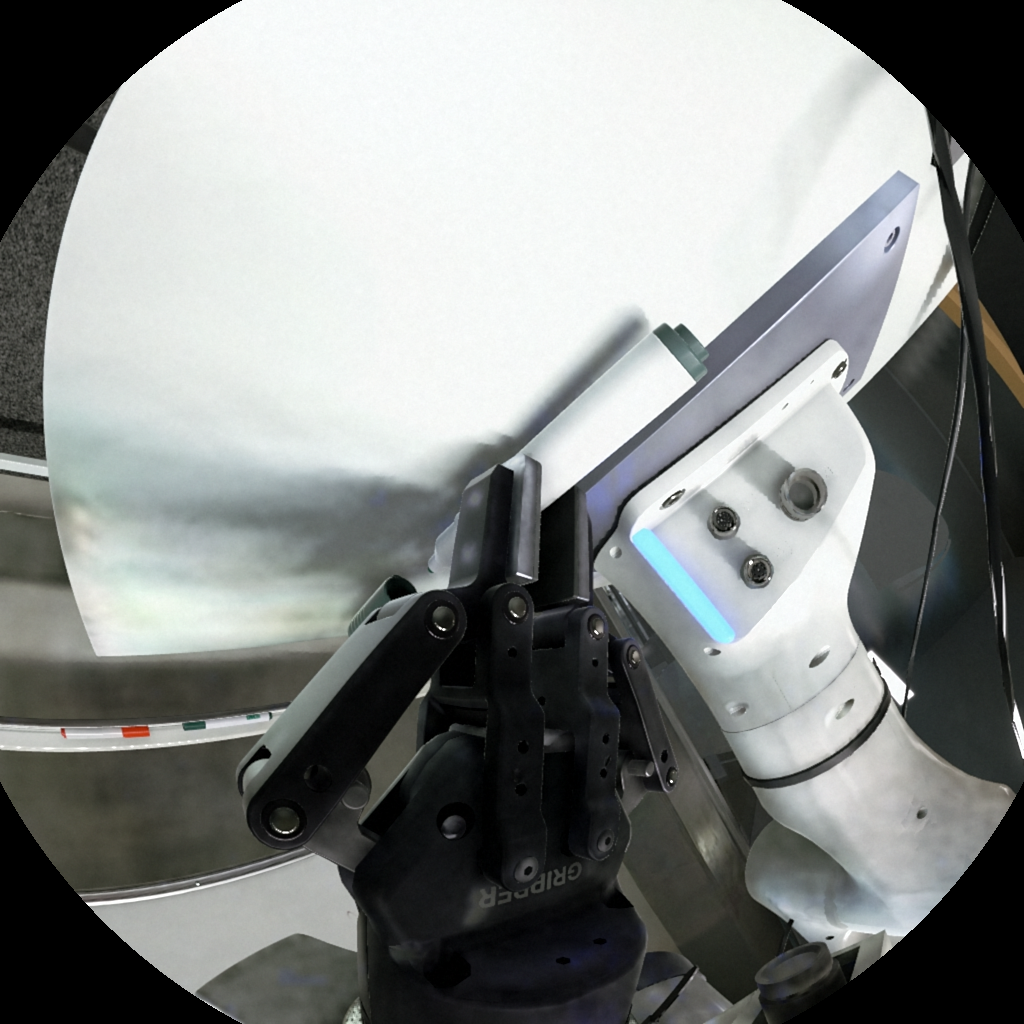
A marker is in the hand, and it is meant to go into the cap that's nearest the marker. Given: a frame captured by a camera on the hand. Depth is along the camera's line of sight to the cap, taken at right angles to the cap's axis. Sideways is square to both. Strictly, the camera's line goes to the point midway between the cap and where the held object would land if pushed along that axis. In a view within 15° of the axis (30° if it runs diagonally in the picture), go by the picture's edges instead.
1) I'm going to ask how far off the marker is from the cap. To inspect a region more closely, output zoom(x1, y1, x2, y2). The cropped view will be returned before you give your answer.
zoom(350, 530, 450, 630)
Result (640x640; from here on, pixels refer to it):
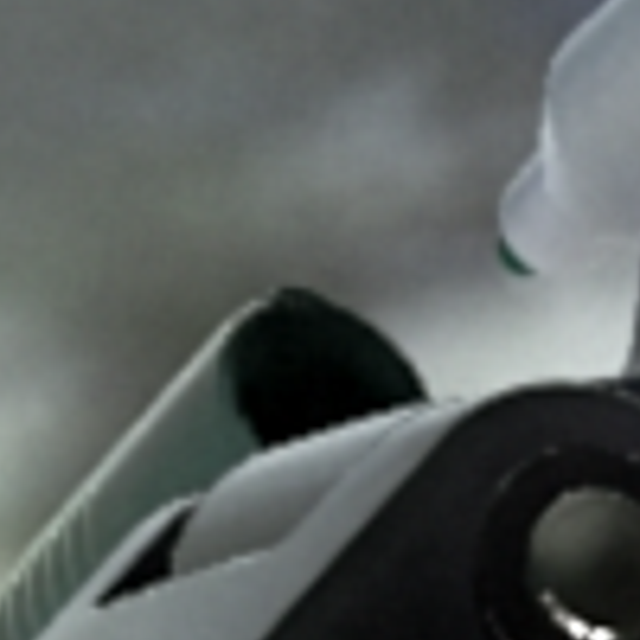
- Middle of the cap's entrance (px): (335, 401)
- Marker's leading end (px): (513, 260)
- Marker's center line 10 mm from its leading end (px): (598, 185)
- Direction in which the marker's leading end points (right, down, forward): [-0.64, 0.55, 0.53]
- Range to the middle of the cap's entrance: 17.2 cm
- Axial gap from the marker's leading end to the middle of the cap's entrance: 18 mm
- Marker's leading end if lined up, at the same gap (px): (475, 258)
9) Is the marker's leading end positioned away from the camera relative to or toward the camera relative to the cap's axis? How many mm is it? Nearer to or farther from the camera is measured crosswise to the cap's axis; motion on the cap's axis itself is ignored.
Away, 2 mm
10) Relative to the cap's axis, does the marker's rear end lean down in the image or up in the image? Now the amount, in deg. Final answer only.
Down, 2°
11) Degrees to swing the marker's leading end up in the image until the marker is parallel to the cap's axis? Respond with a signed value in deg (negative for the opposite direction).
-2
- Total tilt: 6°
